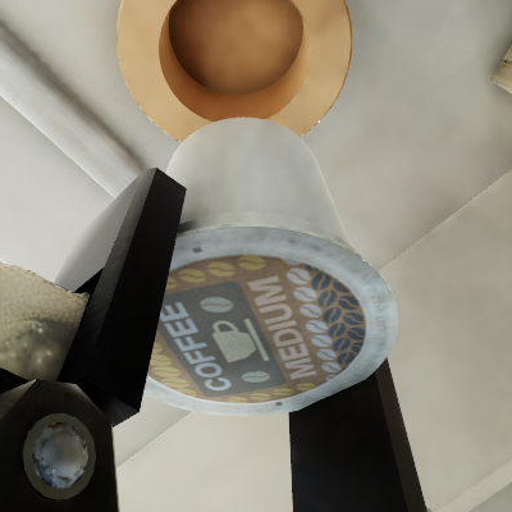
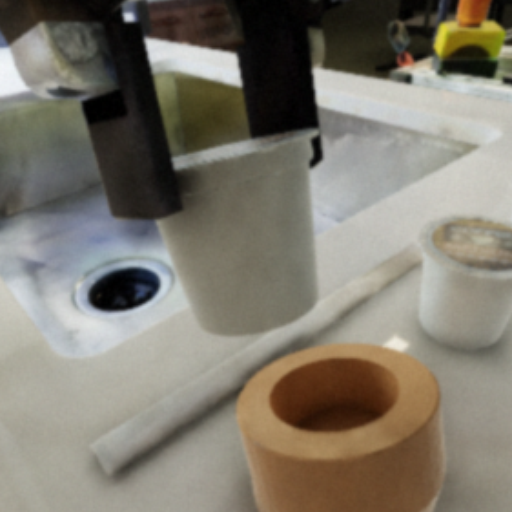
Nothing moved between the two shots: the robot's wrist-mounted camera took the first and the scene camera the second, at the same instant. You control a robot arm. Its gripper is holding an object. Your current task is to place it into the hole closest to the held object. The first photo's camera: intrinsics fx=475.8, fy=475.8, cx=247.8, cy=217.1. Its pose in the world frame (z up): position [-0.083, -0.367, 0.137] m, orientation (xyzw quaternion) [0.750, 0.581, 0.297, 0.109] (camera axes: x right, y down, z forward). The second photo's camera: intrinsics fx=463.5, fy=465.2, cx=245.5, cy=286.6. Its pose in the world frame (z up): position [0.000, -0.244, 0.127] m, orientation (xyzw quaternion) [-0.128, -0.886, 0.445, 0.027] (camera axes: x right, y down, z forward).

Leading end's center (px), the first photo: (243, 184)
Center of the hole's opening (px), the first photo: (234, 57)
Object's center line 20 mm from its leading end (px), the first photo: (244, 240)
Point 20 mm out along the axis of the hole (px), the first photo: (233, 88)
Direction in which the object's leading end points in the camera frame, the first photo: [-0.02, -0.64, 0.77]
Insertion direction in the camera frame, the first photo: [0.00, -0.63, 0.77]
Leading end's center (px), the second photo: (257, 307)
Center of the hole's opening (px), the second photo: (332, 390)
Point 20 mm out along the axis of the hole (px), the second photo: (322, 334)
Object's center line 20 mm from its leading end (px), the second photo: (242, 242)
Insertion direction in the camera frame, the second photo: [0.21, 0.92, 0.32]
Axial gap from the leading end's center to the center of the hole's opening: 34.4 mm
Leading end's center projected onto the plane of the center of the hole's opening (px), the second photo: (279, 407)
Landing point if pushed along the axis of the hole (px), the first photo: (243, 117)
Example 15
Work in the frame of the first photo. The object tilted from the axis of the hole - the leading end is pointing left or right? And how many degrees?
0.8° left
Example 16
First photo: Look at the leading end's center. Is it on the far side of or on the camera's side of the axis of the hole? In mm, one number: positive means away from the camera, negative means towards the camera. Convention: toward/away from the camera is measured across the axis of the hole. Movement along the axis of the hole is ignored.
17.8
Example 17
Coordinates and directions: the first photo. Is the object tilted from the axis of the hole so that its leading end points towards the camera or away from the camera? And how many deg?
0.5° towards
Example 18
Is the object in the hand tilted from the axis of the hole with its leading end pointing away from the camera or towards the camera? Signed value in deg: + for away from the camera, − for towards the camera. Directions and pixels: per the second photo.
0.8
